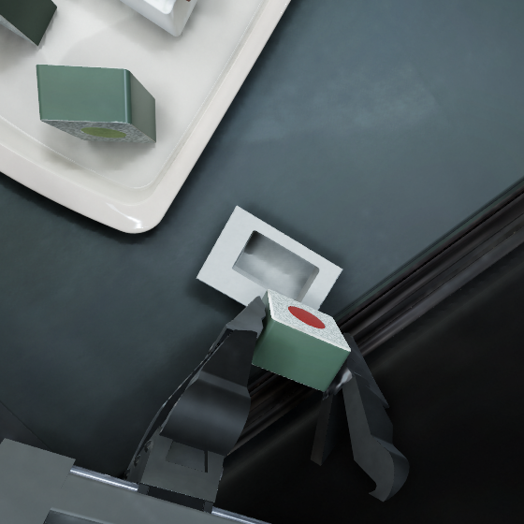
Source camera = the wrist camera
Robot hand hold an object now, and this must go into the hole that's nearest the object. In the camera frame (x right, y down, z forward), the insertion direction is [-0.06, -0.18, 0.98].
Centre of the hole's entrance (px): (276, 269)
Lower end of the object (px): (291, 319)
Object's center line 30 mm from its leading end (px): (300, 349)
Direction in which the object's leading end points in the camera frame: [-0.12, -0.38, 0.92]
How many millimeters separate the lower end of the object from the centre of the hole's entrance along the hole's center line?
Hard to tell from nearly end-on: roughly 0 to 9 mm. A look from the side would settle it.
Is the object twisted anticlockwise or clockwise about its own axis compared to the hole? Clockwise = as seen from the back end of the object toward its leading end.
Anticlockwise
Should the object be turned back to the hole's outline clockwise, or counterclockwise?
clockwise
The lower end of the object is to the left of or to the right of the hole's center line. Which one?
Right
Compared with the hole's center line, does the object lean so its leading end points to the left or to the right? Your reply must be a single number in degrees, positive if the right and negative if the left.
-3.8
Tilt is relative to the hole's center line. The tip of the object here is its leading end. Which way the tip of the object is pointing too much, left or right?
It points too much to the left.
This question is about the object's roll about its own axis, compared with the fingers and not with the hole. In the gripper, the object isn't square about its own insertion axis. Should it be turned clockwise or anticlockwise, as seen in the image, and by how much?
clockwise, 2.6°
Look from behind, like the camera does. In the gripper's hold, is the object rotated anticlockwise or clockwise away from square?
It's rotated anticlockwise by 2.6 degrees.
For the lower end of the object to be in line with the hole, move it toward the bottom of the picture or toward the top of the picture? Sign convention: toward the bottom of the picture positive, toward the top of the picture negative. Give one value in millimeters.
-24.3
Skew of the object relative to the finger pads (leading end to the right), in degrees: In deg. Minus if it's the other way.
0.0
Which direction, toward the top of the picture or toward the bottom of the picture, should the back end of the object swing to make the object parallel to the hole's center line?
Up
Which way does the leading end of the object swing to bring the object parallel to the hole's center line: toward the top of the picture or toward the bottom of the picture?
Down
